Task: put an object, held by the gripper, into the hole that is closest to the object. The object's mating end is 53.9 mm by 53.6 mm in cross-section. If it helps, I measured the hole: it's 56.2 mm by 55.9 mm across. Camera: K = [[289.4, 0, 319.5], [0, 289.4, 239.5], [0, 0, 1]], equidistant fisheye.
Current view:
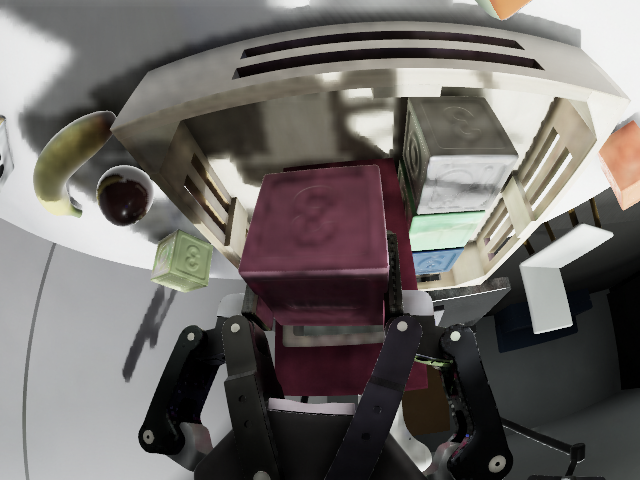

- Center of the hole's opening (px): (341, 286)
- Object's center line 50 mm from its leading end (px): (317, 219)
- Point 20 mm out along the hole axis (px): (338, 274)
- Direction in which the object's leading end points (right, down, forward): [0.17, 0.59, 0.79]
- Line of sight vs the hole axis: 18°
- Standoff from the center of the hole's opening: 12.8 mm
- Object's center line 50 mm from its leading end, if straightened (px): (321, 236)
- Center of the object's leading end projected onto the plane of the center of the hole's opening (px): (335, 287)

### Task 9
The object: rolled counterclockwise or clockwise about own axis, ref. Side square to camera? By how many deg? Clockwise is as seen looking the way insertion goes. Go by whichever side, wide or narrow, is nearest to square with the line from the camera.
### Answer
Clockwise, 16°

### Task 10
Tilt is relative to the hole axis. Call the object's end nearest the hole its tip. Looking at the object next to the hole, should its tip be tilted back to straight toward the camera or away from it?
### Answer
Its tip should be tilted back away from the camera.

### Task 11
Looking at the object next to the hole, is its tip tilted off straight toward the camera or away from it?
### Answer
Its tip is tilted off toward the camera.

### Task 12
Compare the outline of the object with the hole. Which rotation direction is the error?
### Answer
Clockwise
